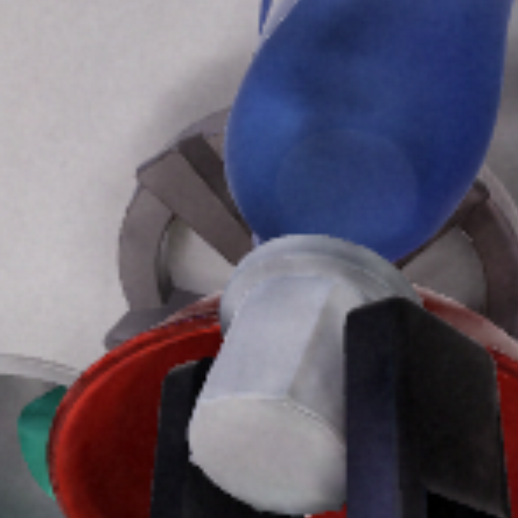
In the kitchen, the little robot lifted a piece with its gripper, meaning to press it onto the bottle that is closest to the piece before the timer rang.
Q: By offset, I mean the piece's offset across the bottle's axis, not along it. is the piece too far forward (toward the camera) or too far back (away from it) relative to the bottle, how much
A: too far forward, 5.1 mm
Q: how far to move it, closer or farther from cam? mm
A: farther, 5.1 mm
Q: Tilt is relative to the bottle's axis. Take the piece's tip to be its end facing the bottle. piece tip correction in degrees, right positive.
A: -8
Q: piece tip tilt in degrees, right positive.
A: 8
